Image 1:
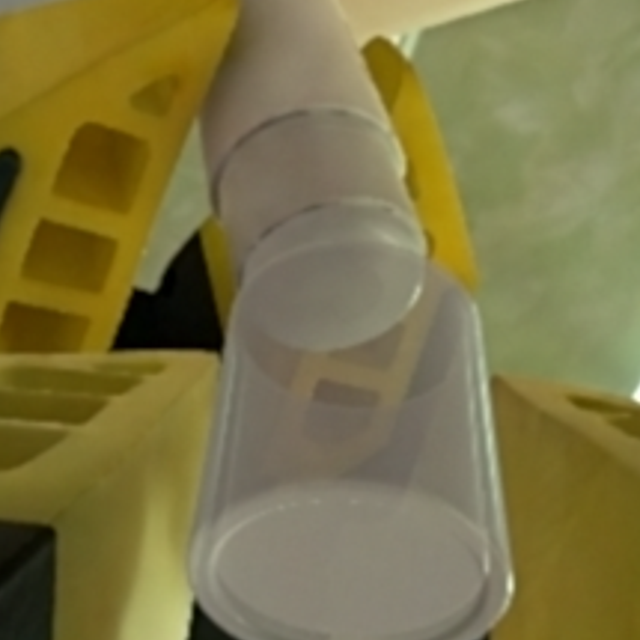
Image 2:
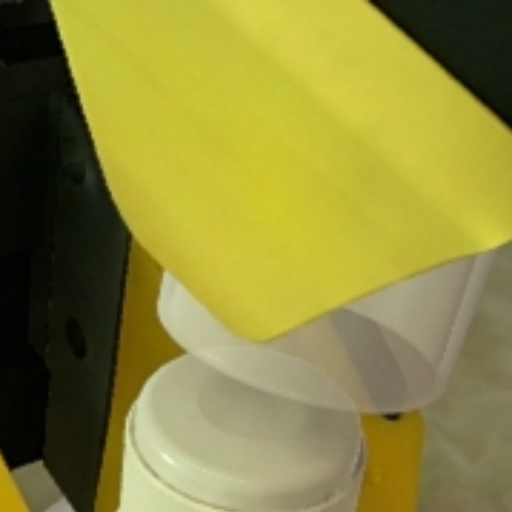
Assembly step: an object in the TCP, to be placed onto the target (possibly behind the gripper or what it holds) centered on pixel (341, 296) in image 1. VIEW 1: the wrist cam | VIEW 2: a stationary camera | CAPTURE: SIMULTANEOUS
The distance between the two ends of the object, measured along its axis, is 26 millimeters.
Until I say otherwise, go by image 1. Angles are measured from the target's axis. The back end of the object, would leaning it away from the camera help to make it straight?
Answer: Yes

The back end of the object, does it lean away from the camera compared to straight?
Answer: No

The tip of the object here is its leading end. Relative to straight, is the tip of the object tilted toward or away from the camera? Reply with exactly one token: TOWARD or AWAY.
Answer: AWAY

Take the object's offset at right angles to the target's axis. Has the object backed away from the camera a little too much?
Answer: No

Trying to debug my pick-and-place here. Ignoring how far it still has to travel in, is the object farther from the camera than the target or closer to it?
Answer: Closer

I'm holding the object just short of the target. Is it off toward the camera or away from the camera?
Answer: It's off toward the camera.

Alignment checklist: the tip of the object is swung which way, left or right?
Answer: right

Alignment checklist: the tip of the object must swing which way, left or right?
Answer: left
